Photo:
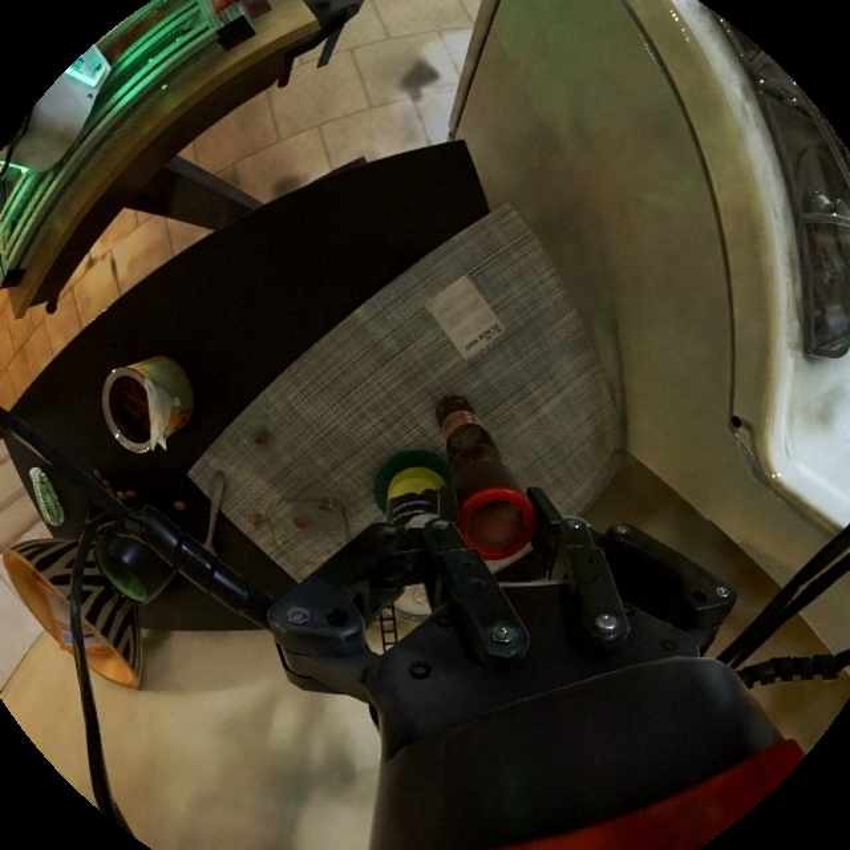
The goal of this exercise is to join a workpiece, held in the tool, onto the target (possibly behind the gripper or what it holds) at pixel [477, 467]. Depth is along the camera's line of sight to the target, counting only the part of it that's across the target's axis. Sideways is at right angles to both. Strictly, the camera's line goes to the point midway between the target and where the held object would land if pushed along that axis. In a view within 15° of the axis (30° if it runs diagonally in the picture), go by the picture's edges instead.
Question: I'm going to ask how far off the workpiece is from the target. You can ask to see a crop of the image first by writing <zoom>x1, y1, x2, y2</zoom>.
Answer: <zoom>400, 390, 560, 550</zoom>
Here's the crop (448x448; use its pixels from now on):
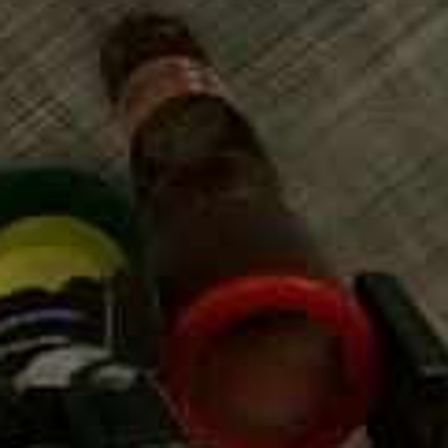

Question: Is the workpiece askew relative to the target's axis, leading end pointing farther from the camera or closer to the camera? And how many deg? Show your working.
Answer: If it were straight, the workpiece would be seen about 34° from end-on
It's seen about 26° from end-on
Its tail end leans 34 - 26 = 8° closer to the camera, so its leading end points farther from the camera
Final answer: Farther, 8 deg

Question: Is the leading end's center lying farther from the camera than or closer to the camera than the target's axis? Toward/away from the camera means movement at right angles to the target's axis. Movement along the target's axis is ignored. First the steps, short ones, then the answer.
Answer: Leading end at (235, 290), target at (215, 217)
Gap along the axis ≈ 32.0 mm
Pushed straight on, it lands at (207, 213)
Its miss has a component of 5.9 px closer to the camera
Scale that way ≈ 3.94 px/mm
Offset = 5.9 / 3.94 = 1.5 mm
Final answer: Closer

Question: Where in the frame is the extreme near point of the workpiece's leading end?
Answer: (203, 201)

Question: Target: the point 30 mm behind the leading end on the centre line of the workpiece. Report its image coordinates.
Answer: (256, 368)

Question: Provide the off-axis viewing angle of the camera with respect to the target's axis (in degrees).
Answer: 30 deg

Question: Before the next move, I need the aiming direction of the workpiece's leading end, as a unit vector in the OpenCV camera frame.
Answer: [0.04, -0.24, 0.97]
